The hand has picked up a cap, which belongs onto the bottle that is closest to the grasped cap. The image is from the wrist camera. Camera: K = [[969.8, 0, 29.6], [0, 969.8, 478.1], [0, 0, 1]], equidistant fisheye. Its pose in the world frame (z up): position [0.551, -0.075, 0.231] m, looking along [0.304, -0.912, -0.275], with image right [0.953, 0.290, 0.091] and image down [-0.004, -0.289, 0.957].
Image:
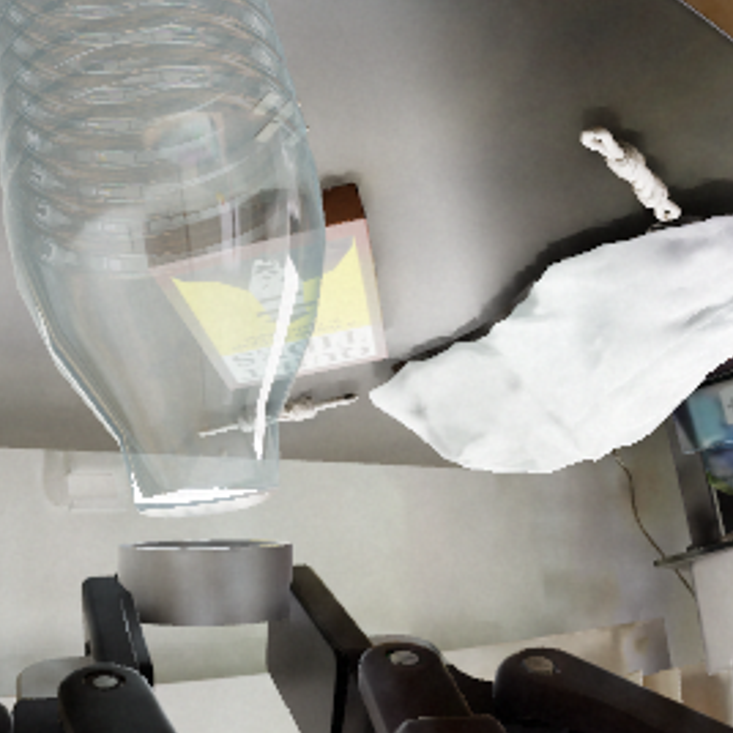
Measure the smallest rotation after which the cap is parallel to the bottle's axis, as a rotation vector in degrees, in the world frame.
[-15, 0, 0]

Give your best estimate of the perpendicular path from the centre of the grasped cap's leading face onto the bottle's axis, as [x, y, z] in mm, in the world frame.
[1.4, 0.9, 0.0]

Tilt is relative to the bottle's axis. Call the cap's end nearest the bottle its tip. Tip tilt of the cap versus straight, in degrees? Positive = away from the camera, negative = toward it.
-14°

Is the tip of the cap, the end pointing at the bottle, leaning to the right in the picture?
Yes

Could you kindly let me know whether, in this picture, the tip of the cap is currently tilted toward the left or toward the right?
The tip is tilted toward the right.

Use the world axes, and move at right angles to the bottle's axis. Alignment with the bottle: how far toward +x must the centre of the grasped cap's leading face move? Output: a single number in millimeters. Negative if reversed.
+1.4

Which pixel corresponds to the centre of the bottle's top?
x=208, y=498

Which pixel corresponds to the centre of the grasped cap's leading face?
x=204, y=543

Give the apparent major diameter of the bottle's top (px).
148 px

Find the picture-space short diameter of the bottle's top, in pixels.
35 px

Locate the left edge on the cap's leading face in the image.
x=117, y=545

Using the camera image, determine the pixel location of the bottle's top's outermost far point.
x=210, y=515

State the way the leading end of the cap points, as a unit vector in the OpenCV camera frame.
[-0.02, -1.00, 0.02]

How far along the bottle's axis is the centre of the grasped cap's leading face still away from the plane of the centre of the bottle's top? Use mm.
7.6 mm

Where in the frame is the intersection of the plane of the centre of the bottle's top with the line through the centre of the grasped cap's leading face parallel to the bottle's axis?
x=198, y=500
